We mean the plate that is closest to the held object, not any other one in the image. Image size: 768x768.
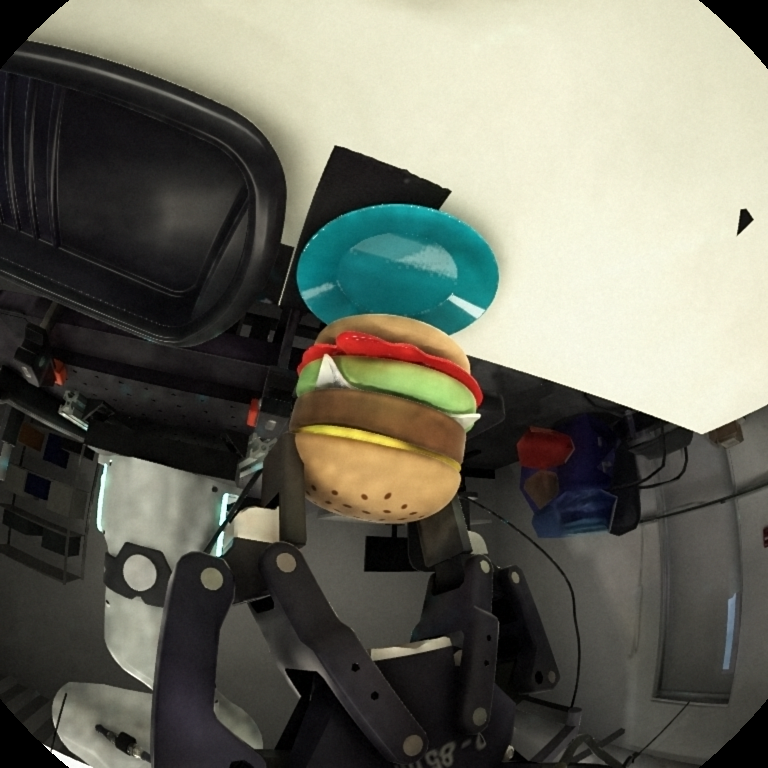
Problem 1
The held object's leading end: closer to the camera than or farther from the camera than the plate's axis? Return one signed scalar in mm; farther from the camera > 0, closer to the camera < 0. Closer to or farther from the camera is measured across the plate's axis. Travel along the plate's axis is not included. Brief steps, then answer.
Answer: Leading end at (394, 350), plate at (398, 288)
Gap along the axis ≈ 38.7 mm
Pushed straight in, it lands at (396, 283)
Its miss has a component of 5.3 px closer to the camera
Scale that way ≈ 1.37 px/mm
Offset = 5.3 / 1.37 = 3.9 mm
Answer: -3.9
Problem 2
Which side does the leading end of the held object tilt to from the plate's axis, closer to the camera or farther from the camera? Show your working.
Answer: If it were straight, the held object would be seen about 58° from end-on
It's seen about 64° from end-on
Its back end leans 64 - 58 = 6° farther from the camera, so its leading end points closer to the camera
Answer: closer
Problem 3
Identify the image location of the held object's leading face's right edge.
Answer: (464, 363)
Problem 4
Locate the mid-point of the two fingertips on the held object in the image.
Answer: (363, 455)
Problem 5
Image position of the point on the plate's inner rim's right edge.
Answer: (491, 293)
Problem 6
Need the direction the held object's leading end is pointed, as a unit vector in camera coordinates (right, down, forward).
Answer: [0.19, -0.92, 0.35]
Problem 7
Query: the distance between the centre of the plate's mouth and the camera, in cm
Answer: 17.1 cm
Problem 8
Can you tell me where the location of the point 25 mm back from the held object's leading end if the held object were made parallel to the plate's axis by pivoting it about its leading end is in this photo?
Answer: (392, 405)
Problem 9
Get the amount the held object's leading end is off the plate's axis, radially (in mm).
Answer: 4.0
